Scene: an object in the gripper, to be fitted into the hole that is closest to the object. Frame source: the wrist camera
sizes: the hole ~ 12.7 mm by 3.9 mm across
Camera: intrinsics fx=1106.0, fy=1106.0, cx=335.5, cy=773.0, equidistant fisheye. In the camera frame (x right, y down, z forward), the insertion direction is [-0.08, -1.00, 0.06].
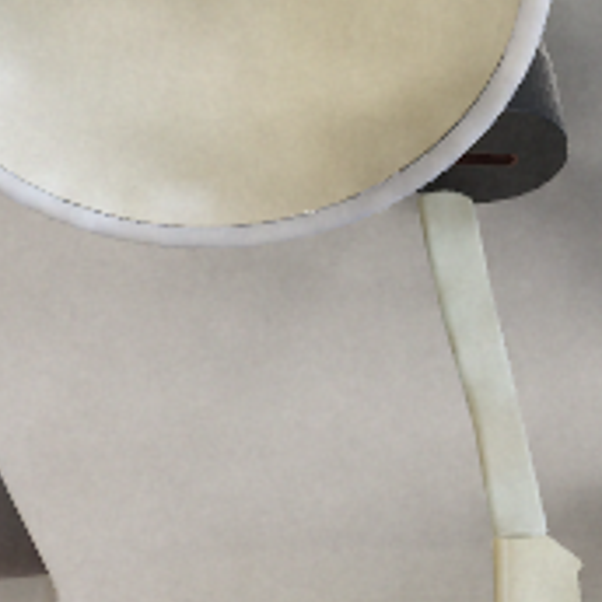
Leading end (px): [442, 193]
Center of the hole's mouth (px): [483, 159]
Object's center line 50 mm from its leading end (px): [475, 382]
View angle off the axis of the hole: 55.8°
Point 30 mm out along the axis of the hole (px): [503, 281]
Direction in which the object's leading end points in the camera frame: [-0.07, -0.96, 0.26]
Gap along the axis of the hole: 5.1 mm
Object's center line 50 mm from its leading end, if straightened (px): [472, 408]
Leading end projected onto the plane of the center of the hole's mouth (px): [440, 173]
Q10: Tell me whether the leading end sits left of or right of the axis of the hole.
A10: Left
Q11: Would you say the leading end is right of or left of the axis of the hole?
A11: Left
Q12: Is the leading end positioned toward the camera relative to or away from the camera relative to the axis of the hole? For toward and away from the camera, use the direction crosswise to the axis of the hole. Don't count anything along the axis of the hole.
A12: Away
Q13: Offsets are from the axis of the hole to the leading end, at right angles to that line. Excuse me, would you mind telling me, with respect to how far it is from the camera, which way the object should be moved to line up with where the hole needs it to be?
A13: Nearer the camera
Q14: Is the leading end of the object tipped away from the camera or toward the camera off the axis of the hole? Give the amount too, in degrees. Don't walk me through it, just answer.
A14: Away, 11.8°
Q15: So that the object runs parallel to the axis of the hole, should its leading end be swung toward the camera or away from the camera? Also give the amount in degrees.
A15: Toward, 11.8°
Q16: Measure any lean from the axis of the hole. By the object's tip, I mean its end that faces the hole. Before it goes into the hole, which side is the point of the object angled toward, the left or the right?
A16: It's angled toward the left.
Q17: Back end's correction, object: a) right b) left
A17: b
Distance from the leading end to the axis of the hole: 10.0 mm
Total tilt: 11.9°
